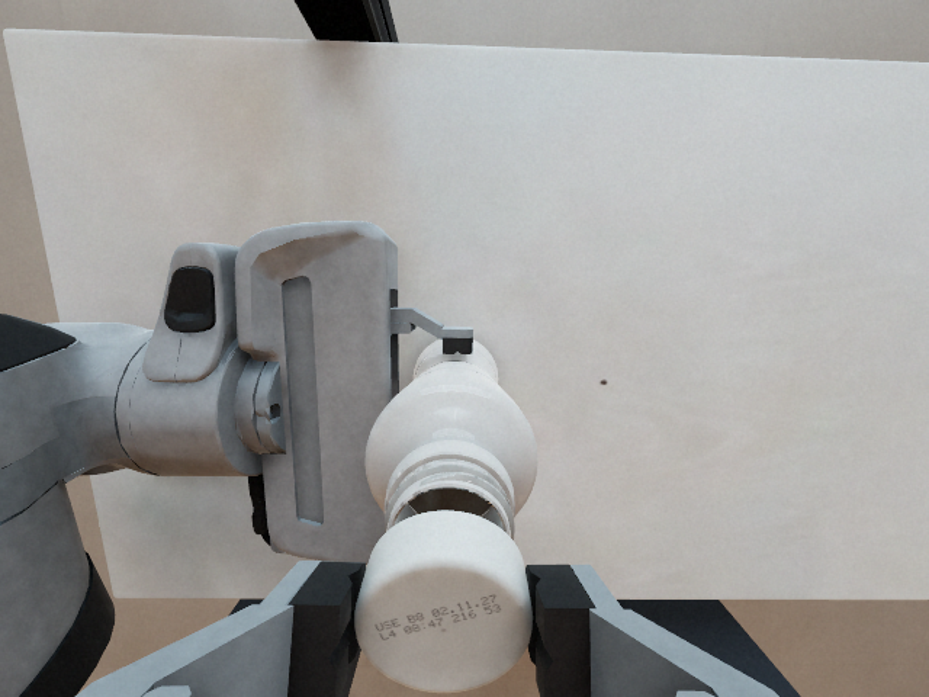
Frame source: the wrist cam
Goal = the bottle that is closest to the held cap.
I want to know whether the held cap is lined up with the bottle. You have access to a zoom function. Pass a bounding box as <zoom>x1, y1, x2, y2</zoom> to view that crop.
<zoom>310, 400, 590, 680</zoom>
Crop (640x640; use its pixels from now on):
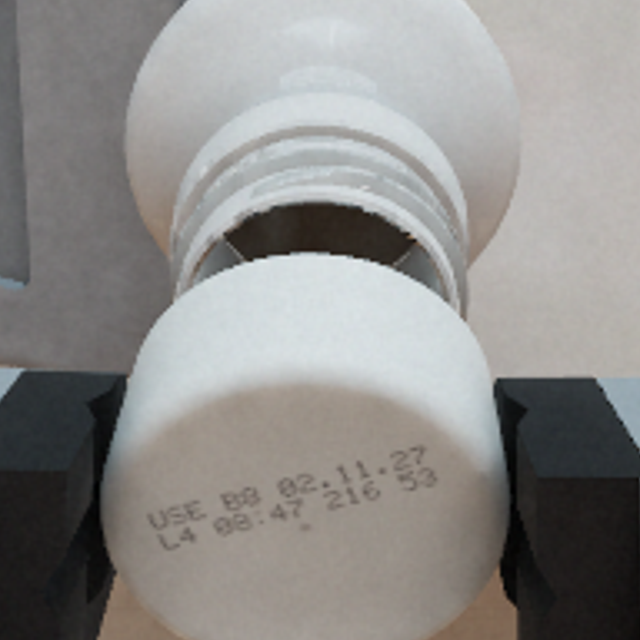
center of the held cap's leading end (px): (311, 401)
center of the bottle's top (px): (316, 322)
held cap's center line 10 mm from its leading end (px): (306, 499)
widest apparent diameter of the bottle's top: 289 px
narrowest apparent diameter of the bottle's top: 253 px
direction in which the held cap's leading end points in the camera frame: [0.00, -0.24, 0.97]
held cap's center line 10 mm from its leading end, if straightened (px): (307, 492)
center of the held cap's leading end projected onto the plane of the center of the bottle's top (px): (314, 354)

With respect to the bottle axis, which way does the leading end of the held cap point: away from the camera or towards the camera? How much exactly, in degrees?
5° towards

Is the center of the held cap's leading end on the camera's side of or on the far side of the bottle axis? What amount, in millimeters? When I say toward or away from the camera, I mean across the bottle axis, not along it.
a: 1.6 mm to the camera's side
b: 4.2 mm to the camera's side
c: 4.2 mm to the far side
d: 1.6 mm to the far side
c
